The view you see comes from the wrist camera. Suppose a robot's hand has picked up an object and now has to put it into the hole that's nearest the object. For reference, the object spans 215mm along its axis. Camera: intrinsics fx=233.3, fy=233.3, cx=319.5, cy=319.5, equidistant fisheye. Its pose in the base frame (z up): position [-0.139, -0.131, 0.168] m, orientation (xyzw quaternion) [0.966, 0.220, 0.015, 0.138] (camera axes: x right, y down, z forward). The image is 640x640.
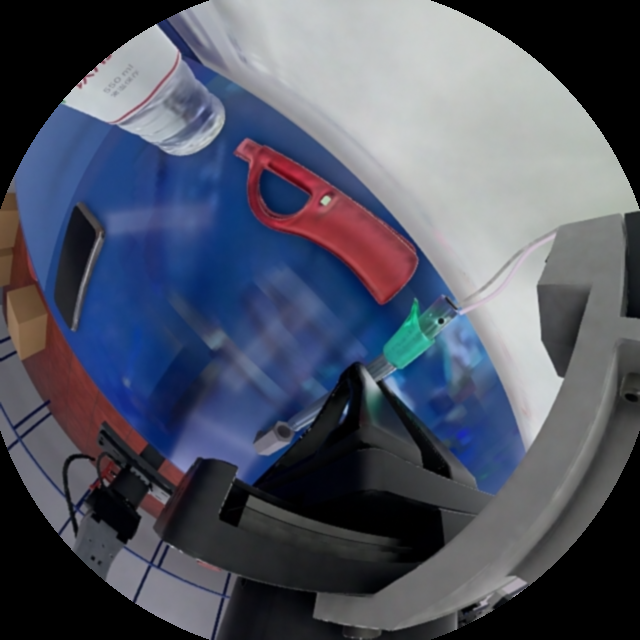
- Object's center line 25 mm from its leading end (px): [311, 413]

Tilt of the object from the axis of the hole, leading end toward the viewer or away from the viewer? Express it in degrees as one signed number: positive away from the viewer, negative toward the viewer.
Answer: 2

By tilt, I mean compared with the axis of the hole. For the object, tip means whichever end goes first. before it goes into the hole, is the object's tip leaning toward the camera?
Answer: no
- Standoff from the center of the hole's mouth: 21.3 mm
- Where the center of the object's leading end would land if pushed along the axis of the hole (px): [280, 434]

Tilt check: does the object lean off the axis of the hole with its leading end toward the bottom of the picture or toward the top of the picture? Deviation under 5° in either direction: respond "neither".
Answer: neither

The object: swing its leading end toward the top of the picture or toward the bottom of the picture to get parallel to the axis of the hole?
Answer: Down

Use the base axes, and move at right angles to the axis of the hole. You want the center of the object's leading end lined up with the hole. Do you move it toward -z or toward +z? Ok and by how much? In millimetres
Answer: -z, 3.9 mm

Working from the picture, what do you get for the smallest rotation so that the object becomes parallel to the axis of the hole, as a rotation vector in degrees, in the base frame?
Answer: [-3, 0, 0]

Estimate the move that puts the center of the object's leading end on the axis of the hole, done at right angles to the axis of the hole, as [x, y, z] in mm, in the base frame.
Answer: [2.2, 0.8, -3.9]
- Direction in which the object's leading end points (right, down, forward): [-0.55, 0.63, 0.55]
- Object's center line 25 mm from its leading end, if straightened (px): [311, 412]
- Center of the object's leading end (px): [293, 425]
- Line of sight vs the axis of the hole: 34°
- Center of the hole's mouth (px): [284, 431]

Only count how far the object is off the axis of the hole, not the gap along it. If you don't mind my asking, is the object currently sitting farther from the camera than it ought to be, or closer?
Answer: closer

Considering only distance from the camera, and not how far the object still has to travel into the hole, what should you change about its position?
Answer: Move it farther from the camera
